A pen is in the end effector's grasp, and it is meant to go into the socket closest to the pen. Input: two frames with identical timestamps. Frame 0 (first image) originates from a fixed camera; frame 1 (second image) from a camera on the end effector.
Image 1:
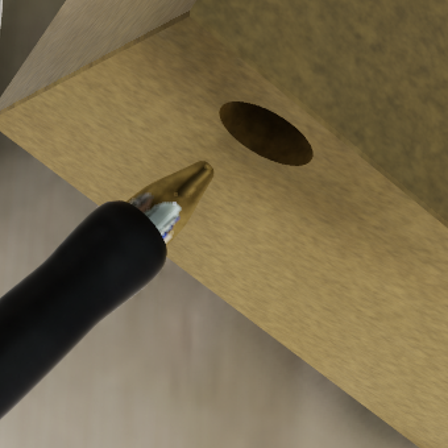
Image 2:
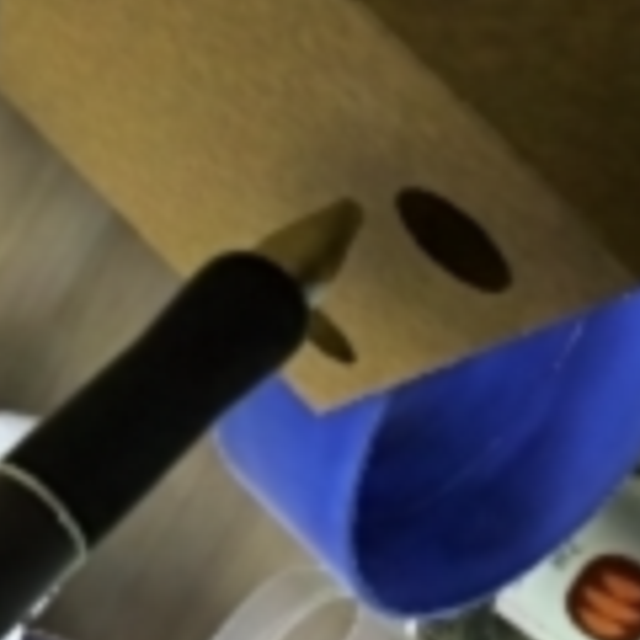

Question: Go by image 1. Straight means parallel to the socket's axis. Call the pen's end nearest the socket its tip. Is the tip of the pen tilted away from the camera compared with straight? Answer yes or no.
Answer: yes
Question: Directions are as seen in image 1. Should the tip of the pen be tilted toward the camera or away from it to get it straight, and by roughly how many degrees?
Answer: Toward the camera, 6°
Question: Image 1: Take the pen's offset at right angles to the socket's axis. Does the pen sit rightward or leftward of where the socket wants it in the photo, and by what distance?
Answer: Leftward, 4.6 mm
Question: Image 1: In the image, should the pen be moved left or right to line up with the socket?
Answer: Right
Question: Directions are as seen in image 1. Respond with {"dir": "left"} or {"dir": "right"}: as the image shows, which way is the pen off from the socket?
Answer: {"dir": "left"}
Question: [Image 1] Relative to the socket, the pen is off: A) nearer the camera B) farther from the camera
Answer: B
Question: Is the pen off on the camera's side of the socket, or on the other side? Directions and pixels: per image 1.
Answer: the other side
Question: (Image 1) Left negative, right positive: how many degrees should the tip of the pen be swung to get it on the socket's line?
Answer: -15°
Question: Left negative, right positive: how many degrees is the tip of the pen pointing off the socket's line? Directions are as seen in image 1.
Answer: 15°
